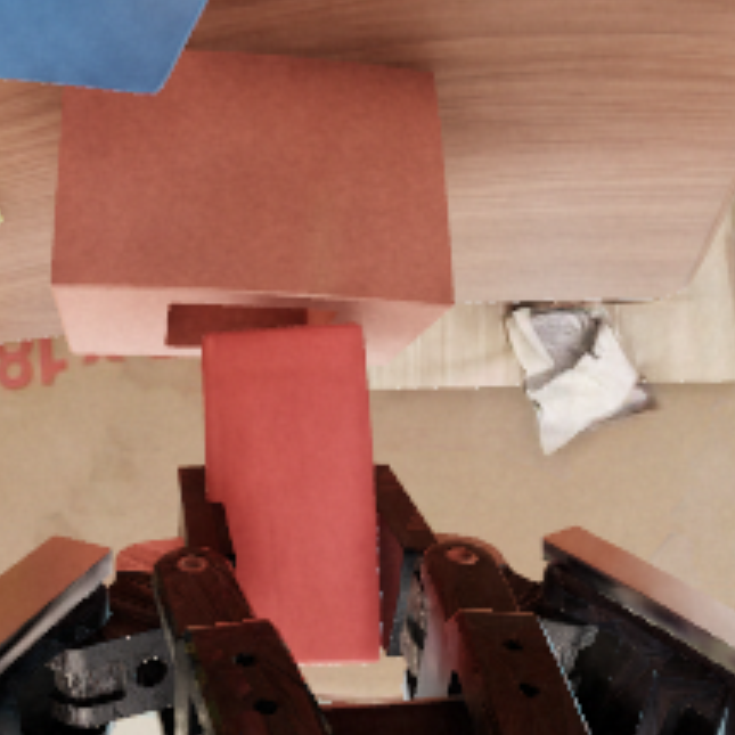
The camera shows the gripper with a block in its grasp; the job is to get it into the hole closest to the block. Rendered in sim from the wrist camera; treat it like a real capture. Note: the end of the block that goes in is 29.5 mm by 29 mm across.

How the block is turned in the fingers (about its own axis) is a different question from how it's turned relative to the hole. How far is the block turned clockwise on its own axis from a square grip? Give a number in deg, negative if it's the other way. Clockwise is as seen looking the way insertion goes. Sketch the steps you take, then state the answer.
Across its leading end, its midline runs from (211, 350) to (361, 341)
Square in the fingers, that would run from (210, 346) to (359, 345)
So it's rolled about 13° anticlockwise
=> -13
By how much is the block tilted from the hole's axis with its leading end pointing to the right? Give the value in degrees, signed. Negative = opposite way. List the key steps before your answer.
Leading end at (286, 345)
50 mm back along its center line: (298, 605)
If it were straight, that would be at (282, 605)
The difference has a component of 15.6 px to the right
At about 5.3 px/mm, that's 15.6 / 5.3 = 2.9 mm
Its rear end leans asin(2.9 / 50) = 3° that way, so its leading end points to the left
=> -3
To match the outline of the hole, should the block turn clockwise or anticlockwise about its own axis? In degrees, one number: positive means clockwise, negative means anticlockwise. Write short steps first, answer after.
Across its leading end, its midline runs from (211, 350) to (361, 341)
Matched to the hole, that would run from (210, 346) to (359, 345)
So it's rolled about 13° anticlockwise
=> +13
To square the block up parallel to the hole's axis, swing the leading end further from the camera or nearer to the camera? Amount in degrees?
0 deg
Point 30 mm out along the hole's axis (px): (243, 473)
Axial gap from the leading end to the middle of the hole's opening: 5.9 mm
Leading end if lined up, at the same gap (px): (244, 357)
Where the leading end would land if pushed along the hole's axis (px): (285, 316)
